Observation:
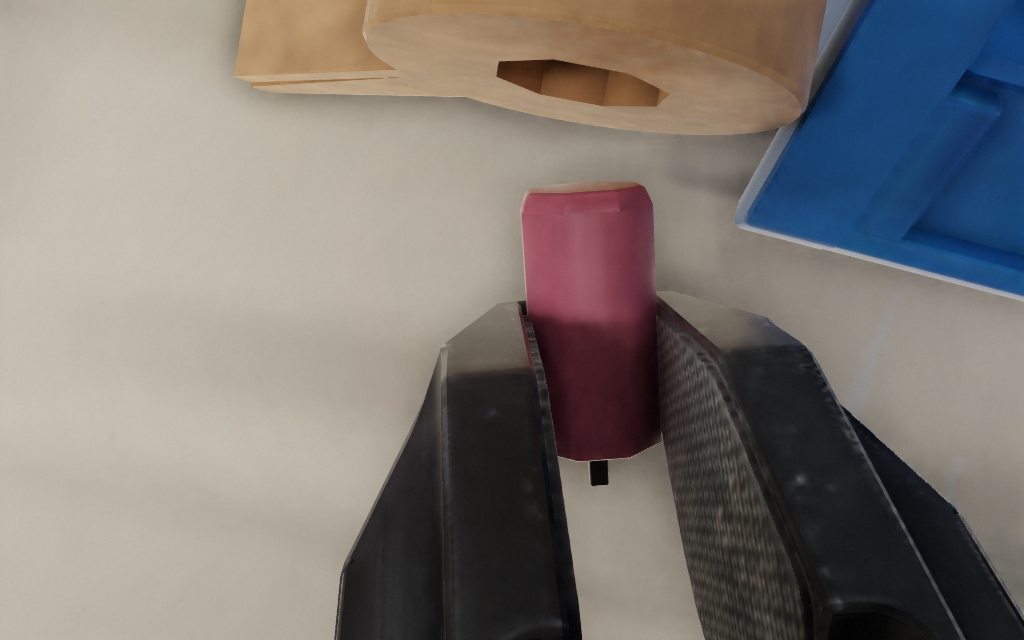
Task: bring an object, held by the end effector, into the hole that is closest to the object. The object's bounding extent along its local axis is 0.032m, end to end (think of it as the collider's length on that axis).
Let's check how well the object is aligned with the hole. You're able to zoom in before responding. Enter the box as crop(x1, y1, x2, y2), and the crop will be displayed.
crop(340, 0, 920, 580)
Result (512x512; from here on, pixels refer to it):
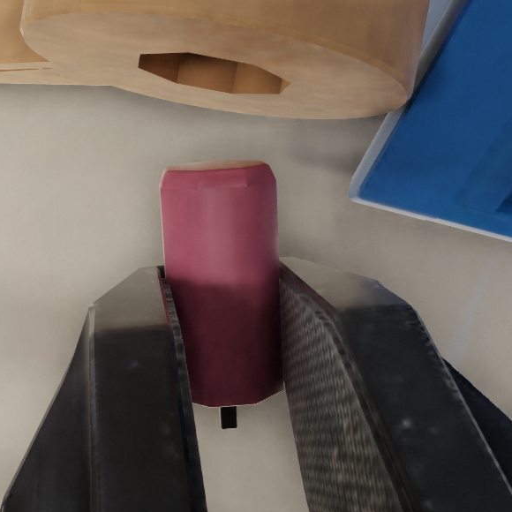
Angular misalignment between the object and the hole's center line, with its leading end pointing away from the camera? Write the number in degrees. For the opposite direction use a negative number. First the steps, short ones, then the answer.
If it were straight, the object would be seen about 84° from end-on
It's seen about 95° from end-on
Its rear end leans 95 - 84 = 11° away from the camera, so its leading end points toward the camera
Answer: -11
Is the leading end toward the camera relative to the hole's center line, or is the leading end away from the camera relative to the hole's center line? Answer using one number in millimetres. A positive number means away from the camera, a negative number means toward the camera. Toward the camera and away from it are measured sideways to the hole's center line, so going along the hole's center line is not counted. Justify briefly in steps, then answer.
Leading end at (215, 164), hole at (212, 74)
Gap along the axis ≈ 8.5 mm
Pushed straight in, it lands at (228, 90)
Its miss has a component of 13.0 px away from the camera
Scale that way ≈ 1.89 px/mm
Offset = 13.0 / 1.89 = 6.9 mm
Answer: 6.9
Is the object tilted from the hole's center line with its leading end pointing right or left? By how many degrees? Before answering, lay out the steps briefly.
Leading end at (215, 164)
30 mm back along its center line: (227, 411)
If it were straight, that would be at (169, 420)
The difference has a component of 57.9 px right
At about 8.42 px/mm, that's 57.9 / 8.42 = 6.9 mm
Its rear end leans asin(6.9 / 30) = 13° that way, so its leading end points left
Answer: left, 13°
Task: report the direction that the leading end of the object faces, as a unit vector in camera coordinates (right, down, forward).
[-0.07, -0.97, -0.21]
